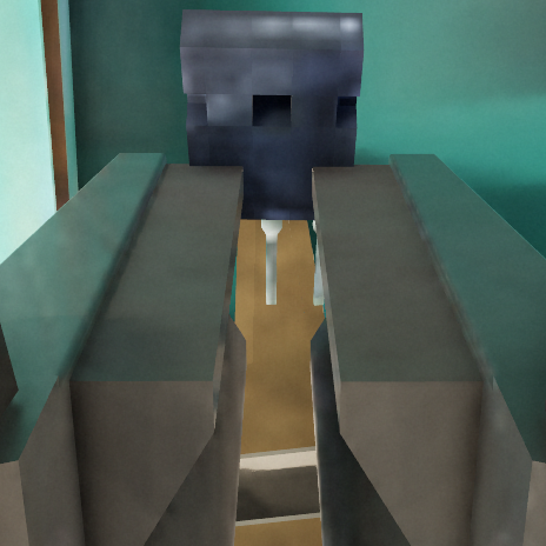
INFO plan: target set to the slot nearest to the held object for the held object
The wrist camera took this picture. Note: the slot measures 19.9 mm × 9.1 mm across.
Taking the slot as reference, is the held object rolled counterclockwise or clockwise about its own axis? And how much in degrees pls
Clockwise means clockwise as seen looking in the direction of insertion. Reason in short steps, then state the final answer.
Across its leading end, its midline runs from (219, 302) to (322, 303)
Matched to the slot, that would run from (219, 304) to (322, 300)
So it's rolled about 4° clockwise
Answer: Clockwise, 4 degrees

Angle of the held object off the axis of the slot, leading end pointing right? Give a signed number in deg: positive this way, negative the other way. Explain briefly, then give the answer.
Leading end at (271, 302)
30 mm back along its center line: (272, 91)
If it were straight, that would be at (232, 82)
The difference has a component of 37.3 px right
At about 10.83 px/mm, that's 37.3 / 10.83 = 3.4 mm
Its back end leans asin(3.4 / 30) = 7° that way, so its leading end points left
Answer: -7

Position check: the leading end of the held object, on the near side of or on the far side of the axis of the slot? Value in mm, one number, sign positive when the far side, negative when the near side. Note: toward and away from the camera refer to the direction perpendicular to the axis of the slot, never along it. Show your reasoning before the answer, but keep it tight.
Leading end at (271, 302), slot at (290, 483)
Gap along the axis ≈ 18.4 mm
Pushed straight in, it lands at (288, 399)
Its miss has a component of 83.5 px to the far side
Scale that way ≈ 6.43 px/mm
Offset = 83.5 / 6.43 = 13.0 mm
Answer: +13.0

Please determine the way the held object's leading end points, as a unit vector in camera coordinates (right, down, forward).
[-0.02, 0.51, 0.86]
